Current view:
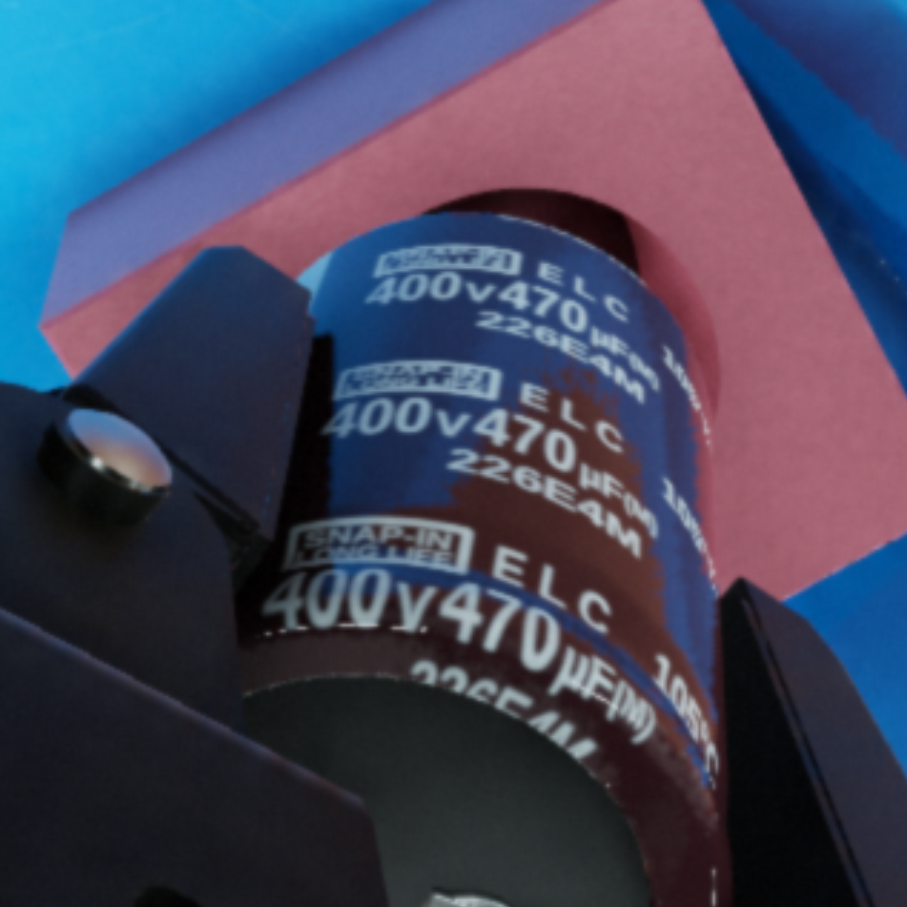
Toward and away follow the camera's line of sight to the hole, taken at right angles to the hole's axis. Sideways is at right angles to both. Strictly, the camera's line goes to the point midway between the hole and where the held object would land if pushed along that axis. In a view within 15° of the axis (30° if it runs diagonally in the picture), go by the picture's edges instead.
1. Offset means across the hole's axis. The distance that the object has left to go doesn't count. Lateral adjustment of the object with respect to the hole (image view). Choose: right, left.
Right
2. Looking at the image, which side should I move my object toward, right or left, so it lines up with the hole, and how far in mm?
Right, 3.8 mm
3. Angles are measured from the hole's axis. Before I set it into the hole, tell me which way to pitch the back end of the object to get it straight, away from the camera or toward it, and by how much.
Toward the camera by 3°
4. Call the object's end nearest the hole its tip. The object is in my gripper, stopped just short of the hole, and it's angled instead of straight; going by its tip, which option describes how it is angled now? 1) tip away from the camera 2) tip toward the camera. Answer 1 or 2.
2
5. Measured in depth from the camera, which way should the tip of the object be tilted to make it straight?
Away from the camera
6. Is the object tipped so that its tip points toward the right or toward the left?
Its tip points toward the right.
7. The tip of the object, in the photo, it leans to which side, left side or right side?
right
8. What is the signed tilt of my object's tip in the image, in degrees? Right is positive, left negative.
16°
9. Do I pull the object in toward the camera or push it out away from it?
Push it out away from the camera, 6.6 mm.
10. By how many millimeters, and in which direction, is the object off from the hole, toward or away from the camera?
6.6 mm toward the camera
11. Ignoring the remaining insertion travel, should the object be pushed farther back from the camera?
Yes.
